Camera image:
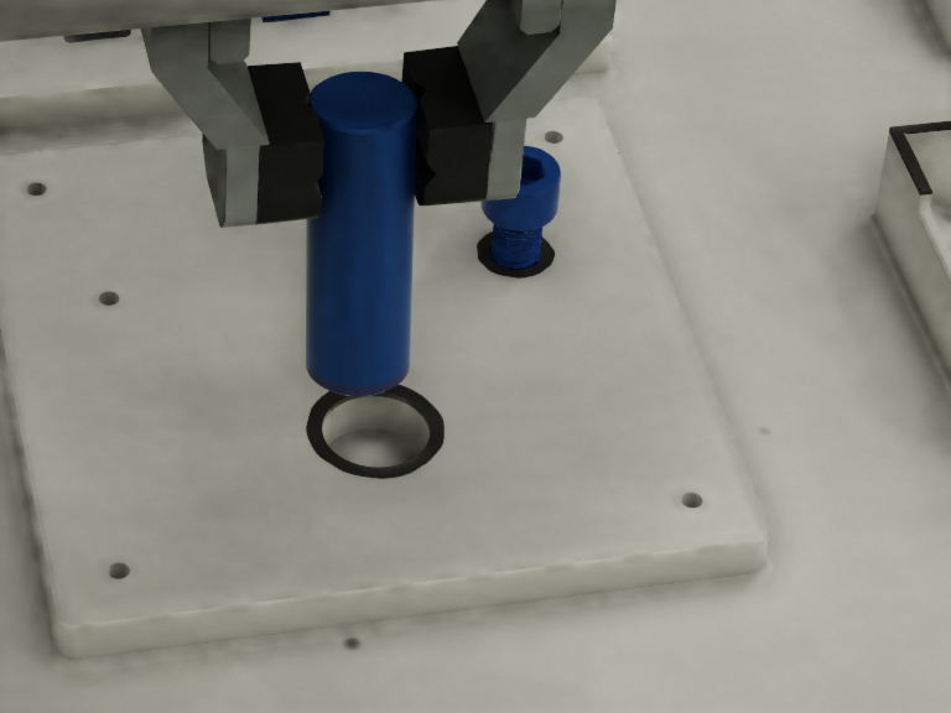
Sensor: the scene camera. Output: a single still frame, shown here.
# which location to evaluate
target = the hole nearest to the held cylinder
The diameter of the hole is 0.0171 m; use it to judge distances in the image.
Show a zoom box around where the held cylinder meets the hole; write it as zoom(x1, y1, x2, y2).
zoom(110, 80, 670, 640)
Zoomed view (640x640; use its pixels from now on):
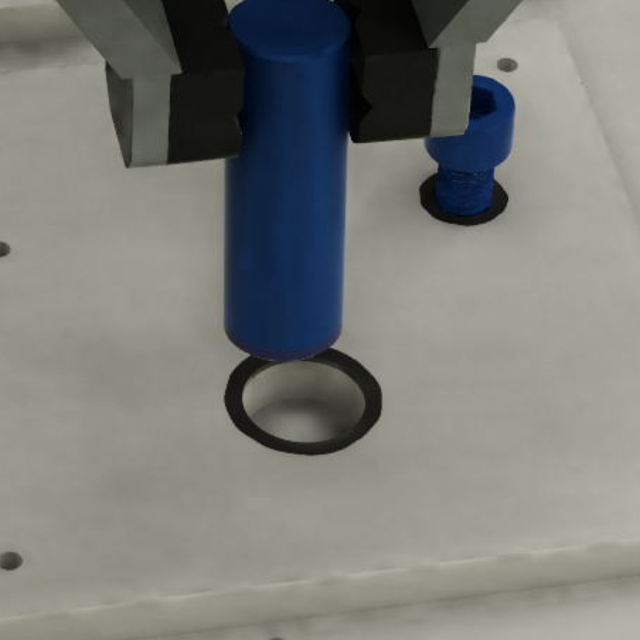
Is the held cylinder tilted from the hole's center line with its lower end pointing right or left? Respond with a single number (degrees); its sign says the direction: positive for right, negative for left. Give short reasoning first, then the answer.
Lower end at [283, 326]
30 mm back along its center line: [285, 146]
If it were straight, that would be at [291, 158]
The difference has a component of 6.7 px left
At about 7.69 px/mm, that's 6.7 / 7.69 = 0.9 mm
Its top leans asin(0.9 / 30) = 2° that way, so its lower end points right
=> 2
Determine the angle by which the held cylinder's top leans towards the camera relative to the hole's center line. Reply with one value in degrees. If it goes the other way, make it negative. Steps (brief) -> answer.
Lower end at [283, 326]
30 mm back along its center line: [285, 146]
If it were straight, that would be at [291, 158]
The difference has a component of 12.3 px farther from the camera
At about 5.01 px/mm, that's 12.3 / 5.01 = 2.5 mm
Its top leans asin(2.5 / 30) = 5° that way, so its lower end points closer to the camera
=> -5
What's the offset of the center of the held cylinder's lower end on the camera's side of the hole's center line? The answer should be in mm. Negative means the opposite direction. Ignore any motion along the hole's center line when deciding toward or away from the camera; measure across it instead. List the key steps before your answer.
Lower end at [283, 326], hole at [304, 399]
Gap along the axis ≈ 17.9 mm
Pushed straight in, it lands at [278, 421]
Its miss has a component of 23.7 px closer to the camera
Scale that way ≈ 5.05 px/mm
Offset = 23.7 / 5.05 = 4.7 mm
=> 4.7
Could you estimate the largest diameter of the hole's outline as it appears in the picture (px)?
123
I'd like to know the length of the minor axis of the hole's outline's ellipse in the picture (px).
86
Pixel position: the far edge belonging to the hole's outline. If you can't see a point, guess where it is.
[306, 356]
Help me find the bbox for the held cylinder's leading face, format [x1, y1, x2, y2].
[223, 290, 342, 363]
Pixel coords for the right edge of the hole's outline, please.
[366, 402]
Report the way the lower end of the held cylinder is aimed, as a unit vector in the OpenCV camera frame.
[-0.03, 0.79, 0.62]
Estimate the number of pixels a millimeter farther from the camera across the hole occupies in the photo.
5.0
